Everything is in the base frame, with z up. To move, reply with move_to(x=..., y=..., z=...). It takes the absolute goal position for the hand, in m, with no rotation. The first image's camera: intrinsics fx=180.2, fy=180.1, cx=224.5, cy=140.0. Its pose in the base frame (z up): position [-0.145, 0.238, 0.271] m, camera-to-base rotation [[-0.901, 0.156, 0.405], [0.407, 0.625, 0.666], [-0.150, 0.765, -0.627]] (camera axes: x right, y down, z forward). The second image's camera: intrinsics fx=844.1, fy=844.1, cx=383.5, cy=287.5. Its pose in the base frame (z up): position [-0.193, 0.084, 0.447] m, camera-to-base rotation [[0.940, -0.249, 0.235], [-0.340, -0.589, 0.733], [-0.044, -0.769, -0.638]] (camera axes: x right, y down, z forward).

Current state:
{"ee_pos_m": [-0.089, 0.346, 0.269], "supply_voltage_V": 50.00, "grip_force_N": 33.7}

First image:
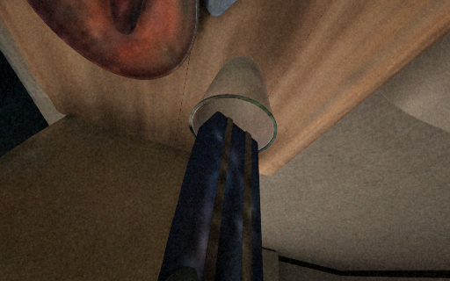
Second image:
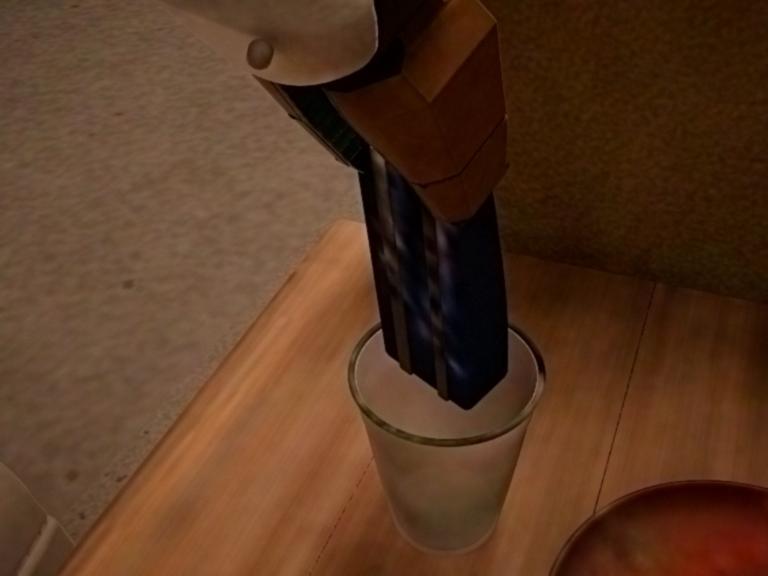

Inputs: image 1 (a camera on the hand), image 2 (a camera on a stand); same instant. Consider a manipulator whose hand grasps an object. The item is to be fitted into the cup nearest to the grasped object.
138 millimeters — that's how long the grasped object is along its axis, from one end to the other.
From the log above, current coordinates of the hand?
[-0.089, 0.346, 0.269]

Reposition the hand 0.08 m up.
move_to(x=-0.089, y=0.346, z=0.349)
